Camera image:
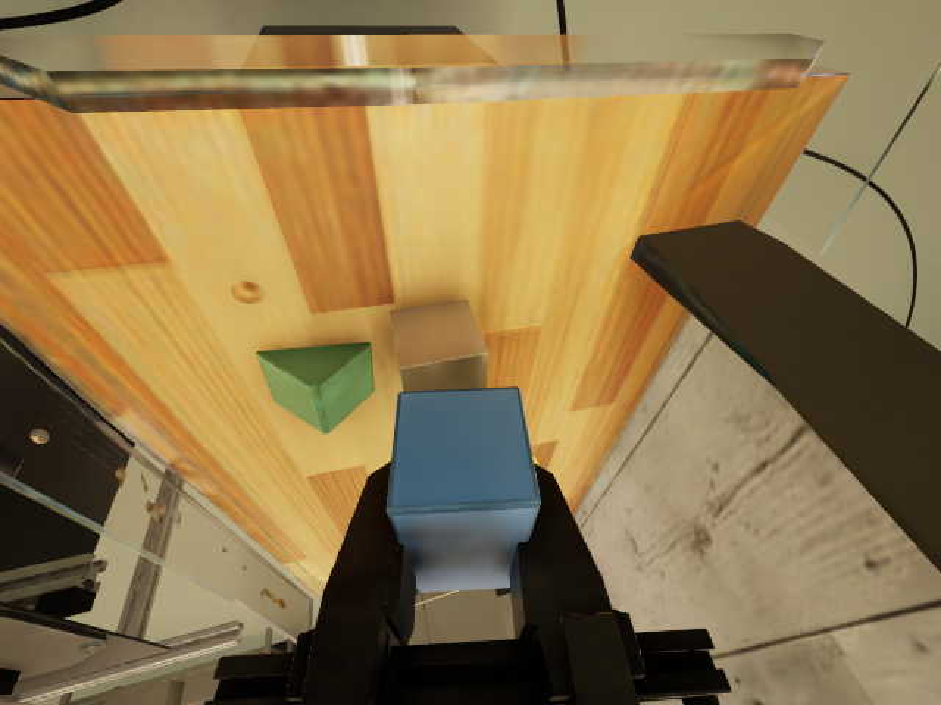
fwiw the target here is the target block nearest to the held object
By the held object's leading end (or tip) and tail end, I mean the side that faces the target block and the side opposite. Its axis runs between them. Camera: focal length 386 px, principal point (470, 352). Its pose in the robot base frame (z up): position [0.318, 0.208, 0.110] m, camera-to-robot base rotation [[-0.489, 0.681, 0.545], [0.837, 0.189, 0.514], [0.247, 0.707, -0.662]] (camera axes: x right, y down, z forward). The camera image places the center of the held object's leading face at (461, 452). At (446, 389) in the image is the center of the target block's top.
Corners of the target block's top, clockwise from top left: (397, 368), (490, 352), (486, 406), (408, 422)
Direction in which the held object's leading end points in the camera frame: [-0.05, -0.72, 0.69]
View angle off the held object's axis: 61°
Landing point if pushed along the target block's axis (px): (442, 382)
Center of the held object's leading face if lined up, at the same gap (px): (465, 458)
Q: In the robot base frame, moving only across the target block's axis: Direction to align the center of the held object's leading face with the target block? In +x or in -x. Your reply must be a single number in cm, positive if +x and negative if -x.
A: +0.32
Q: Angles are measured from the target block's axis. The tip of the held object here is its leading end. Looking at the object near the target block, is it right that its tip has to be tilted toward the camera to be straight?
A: Yes
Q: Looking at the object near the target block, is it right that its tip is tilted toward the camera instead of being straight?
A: No
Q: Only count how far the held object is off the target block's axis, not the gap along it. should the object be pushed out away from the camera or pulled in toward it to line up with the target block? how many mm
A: pushed out away from the camera, 4.4 mm
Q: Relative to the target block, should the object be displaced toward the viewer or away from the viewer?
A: Away from the viewer
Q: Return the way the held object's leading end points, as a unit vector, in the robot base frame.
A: [-0.09, 0.18, -0.98]
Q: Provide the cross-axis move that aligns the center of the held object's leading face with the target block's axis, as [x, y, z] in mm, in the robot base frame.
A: [3.2, 3.1, 0.0]
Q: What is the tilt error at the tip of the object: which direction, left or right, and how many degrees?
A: Right, 11°
